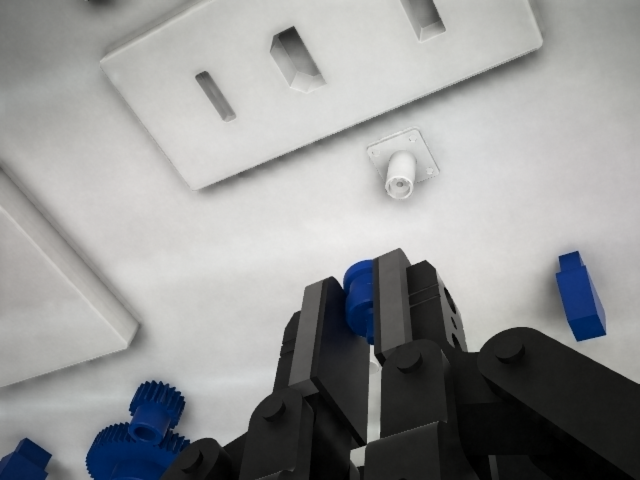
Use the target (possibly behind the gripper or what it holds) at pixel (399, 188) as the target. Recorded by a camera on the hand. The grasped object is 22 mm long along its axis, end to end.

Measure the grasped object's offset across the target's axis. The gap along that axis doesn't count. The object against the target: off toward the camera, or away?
away
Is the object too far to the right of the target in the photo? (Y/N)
N
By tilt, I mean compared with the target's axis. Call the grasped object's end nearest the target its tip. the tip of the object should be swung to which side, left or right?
right
